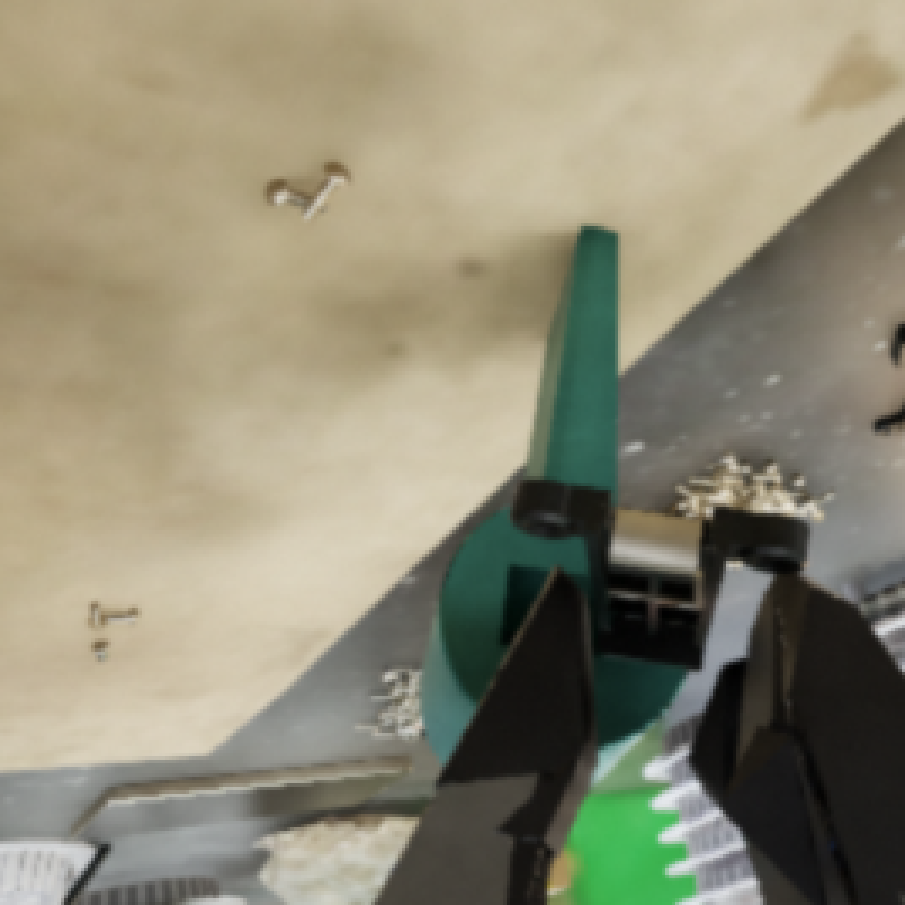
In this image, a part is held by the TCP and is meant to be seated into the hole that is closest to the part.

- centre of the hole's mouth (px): [571, 612]
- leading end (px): [652, 639]
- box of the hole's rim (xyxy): [499, 564, 637, 661]
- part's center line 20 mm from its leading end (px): [653, 605]
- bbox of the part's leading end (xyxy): [596, 607, 706, 673]
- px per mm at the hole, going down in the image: 6.5
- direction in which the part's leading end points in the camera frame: [0.03, 0.50, 0.87]
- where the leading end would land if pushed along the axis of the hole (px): [638, 657]
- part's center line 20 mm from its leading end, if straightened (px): [692, 587]
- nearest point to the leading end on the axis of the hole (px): [581, 592]
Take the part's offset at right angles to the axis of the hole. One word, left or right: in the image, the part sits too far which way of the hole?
right
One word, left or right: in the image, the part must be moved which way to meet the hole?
left
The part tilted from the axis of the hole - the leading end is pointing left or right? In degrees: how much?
right, 14 deg
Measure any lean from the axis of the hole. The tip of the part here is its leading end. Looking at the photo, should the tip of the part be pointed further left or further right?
It should be pointed further left.
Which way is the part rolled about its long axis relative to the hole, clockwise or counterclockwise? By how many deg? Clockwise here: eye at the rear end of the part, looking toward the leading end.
clockwise, 6 deg
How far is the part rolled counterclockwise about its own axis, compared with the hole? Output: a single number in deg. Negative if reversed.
-6
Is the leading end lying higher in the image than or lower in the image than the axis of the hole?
lower
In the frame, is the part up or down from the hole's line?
It's down from the line in the frame.
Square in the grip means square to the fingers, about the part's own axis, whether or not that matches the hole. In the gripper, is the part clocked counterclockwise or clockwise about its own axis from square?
clockwise
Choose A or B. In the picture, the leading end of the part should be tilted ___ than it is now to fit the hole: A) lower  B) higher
A
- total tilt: 16 deg
